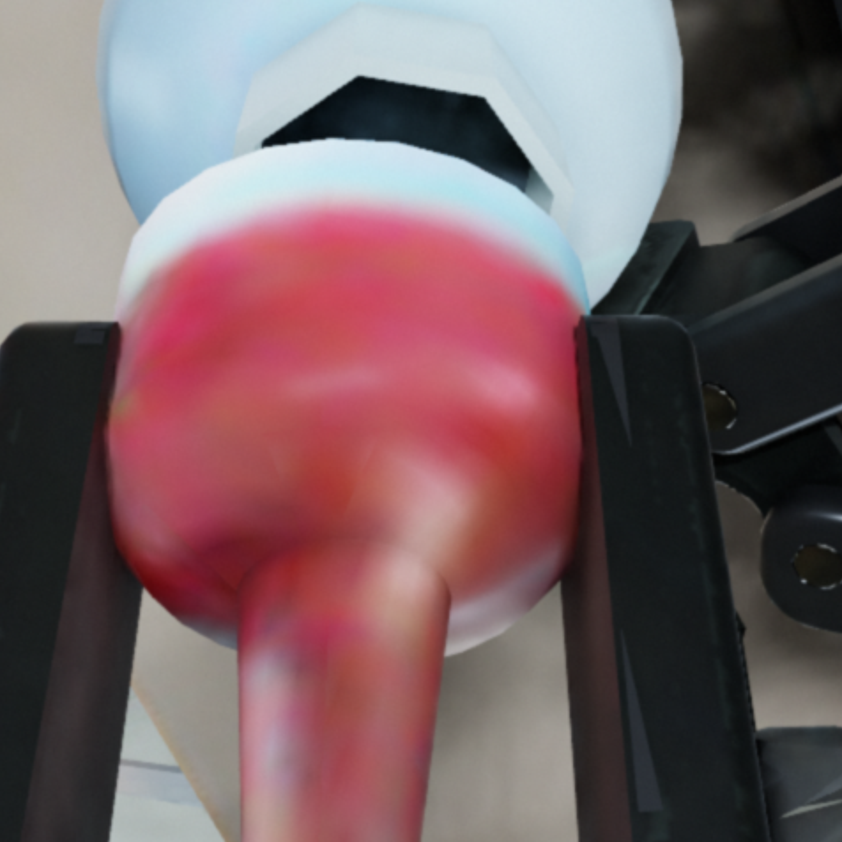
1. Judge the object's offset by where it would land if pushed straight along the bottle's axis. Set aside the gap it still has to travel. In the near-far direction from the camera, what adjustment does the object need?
Move it nearer the camera.
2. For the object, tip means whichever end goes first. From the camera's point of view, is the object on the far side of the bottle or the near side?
The far side
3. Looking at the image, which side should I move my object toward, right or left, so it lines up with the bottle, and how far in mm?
Right, 2.5 mm
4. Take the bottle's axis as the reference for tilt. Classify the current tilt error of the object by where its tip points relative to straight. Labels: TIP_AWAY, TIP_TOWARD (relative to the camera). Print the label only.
TIP_TOWARD
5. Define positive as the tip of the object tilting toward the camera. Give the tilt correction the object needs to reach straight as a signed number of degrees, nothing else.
-22.5
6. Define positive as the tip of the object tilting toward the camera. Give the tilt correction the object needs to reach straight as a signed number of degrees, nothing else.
-22.5
